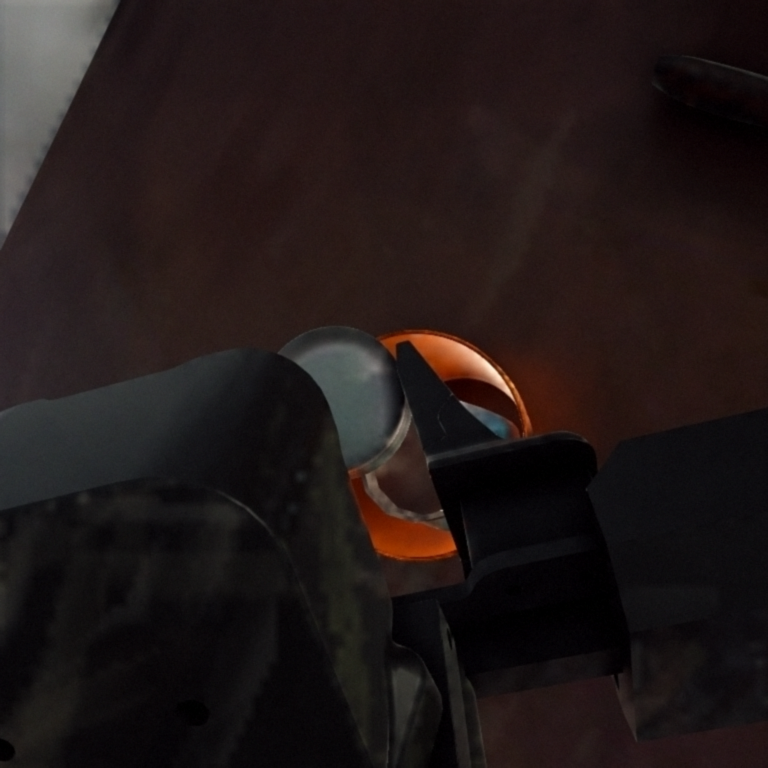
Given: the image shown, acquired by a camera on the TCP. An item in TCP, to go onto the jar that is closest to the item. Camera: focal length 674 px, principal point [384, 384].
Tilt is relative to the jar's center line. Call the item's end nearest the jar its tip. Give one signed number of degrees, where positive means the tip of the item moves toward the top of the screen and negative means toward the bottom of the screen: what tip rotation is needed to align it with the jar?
10

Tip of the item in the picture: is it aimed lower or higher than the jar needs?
lower

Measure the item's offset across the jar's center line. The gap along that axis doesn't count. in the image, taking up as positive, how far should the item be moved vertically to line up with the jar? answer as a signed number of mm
-15 mm

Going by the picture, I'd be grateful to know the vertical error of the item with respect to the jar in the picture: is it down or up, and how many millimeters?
Up, 15 mm

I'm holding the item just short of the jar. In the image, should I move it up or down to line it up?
down

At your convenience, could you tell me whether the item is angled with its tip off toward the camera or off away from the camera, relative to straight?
Away

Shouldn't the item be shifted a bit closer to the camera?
Yes

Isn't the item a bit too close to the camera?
No
